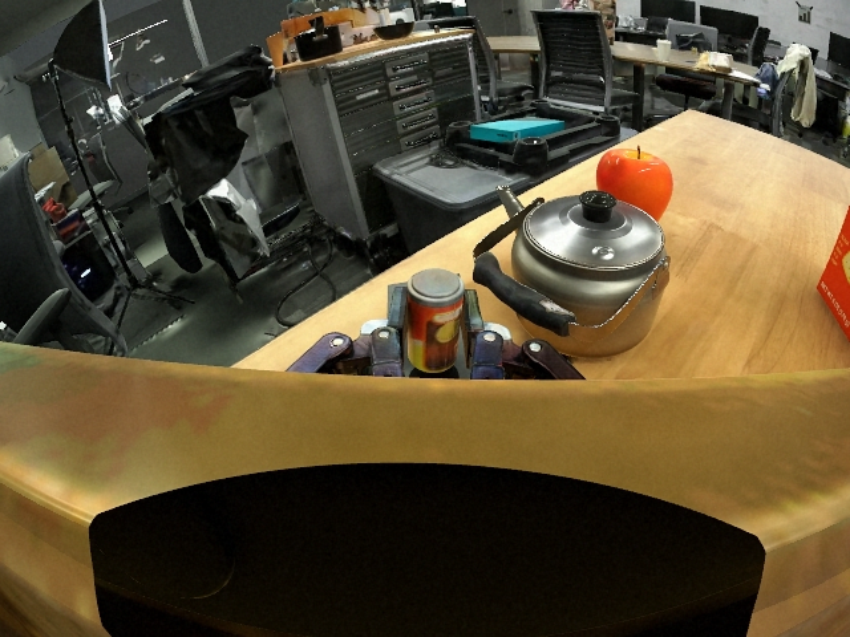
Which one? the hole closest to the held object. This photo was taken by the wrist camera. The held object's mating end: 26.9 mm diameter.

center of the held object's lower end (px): (432, 355)
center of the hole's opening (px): (433, 378)
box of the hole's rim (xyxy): [408, 359, 458, 398]
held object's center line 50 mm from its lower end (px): (436, 282)
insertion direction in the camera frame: [0.15, 0.73, 0.66]
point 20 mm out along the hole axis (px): (427, 353)
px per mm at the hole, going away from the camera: 1.4
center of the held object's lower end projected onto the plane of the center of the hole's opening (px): (433, 360)
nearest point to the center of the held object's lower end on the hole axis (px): (432, 373)

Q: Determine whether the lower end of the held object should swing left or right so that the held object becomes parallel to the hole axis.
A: right

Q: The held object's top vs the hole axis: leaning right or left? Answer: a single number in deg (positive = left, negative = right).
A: -10

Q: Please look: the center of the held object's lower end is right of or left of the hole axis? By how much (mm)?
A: right, 2 mm

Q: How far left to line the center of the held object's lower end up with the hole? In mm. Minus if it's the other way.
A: +2

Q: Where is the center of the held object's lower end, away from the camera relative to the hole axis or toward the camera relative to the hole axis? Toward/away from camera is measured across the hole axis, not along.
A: away

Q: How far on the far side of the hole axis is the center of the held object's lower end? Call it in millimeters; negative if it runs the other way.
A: +13
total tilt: 10 deg
